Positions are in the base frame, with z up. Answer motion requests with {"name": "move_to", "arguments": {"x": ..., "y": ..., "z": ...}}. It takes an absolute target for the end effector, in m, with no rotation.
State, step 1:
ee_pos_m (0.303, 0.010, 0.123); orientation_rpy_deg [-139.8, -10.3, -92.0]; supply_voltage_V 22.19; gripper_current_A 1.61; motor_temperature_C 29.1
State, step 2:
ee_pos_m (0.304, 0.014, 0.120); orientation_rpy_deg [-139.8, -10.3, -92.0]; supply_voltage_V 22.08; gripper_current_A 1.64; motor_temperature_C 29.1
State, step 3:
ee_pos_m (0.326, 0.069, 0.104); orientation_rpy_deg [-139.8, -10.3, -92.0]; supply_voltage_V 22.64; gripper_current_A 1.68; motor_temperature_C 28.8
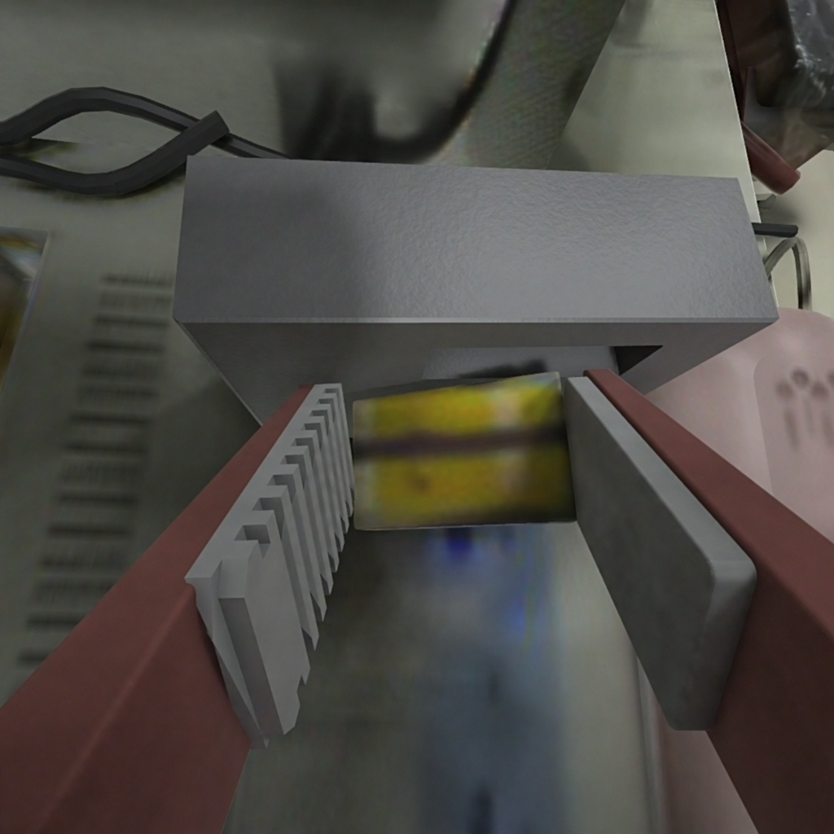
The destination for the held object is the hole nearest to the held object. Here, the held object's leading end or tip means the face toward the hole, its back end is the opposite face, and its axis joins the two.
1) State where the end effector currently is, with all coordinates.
(0.326, 0.069, 0.104)
